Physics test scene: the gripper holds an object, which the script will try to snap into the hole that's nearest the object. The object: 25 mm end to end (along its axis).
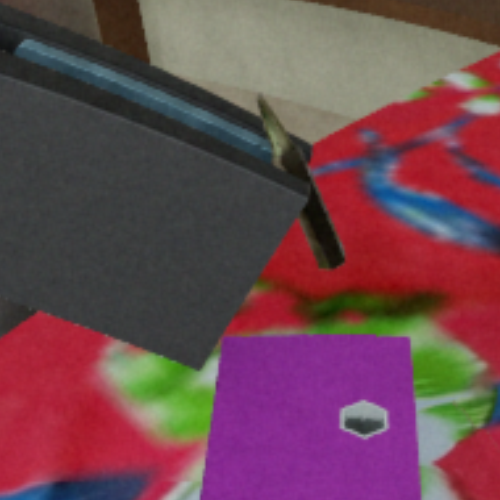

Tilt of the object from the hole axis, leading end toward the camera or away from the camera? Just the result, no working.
Toward
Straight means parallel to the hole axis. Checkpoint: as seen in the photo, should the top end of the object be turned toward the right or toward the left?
right
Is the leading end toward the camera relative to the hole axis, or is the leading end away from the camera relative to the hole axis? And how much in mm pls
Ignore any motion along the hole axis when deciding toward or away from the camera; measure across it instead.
Toward, 2 mm
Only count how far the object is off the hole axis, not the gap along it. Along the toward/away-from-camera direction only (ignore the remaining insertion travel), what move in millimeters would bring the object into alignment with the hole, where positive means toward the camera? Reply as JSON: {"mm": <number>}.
{"mm": -2}
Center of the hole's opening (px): (364, 419)
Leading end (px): (333, 262)
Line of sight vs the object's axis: 63.3°
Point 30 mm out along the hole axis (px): (364, 262)
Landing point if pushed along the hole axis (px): (338, 429)
